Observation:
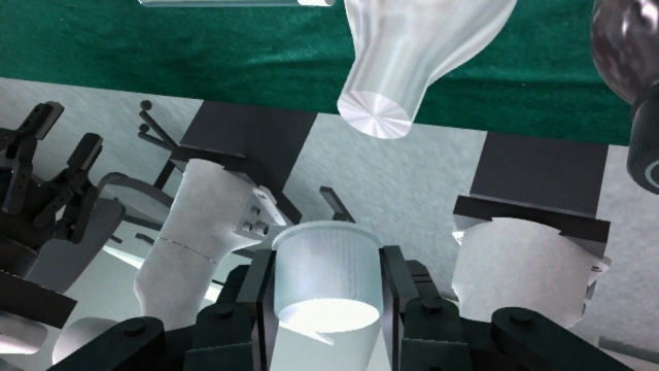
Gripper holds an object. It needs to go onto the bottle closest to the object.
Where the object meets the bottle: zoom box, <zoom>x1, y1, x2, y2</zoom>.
<zoom>150, 20, 480, 350</zoom>
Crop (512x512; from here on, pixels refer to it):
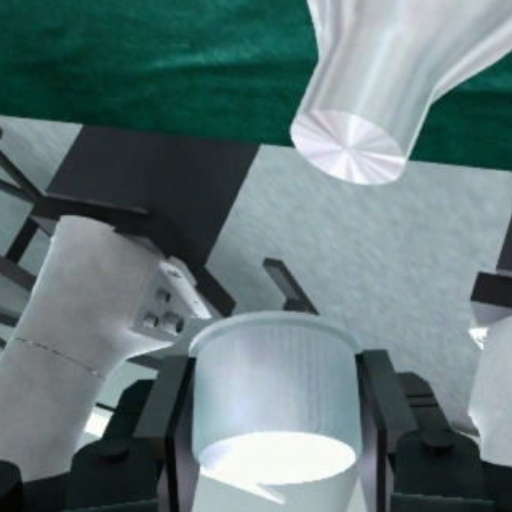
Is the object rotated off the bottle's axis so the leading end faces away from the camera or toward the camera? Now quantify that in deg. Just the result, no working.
Away, 14°
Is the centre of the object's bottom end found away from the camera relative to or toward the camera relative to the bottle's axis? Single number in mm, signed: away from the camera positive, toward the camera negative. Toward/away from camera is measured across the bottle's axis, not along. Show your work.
Leading end at x=275, y=353, bottle at x=346, y=149
Gap along the axis ≈ 45.7 mm
Pushed straight on, it lands at x=350, y=168
Its miss has a component of 16.1 px away from the camera
Scale that way ≈ 2.32 px/mm
Offset = 16.1 / 2.32 = 6.9 mm
So: +6.9
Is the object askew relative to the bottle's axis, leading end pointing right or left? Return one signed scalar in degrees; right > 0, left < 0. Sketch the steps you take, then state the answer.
Leading end at x=275, y=353
20 mm back along its center line: x=277, y=449
If it were straight, that would be at x=237, y=447
The difference has a component of 36.8 px right
At about 5.3 px/mm, that's 36.8 / 5.3 = 6.9 mm
Its rear end leans asin(6.9 / 20) = 20° that way, so its leading end points left
So: -20
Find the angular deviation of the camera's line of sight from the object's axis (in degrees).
64°
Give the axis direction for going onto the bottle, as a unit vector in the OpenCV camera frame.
[0.36, -0.86, 0.37]
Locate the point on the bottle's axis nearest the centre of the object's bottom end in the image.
x=268, y=340
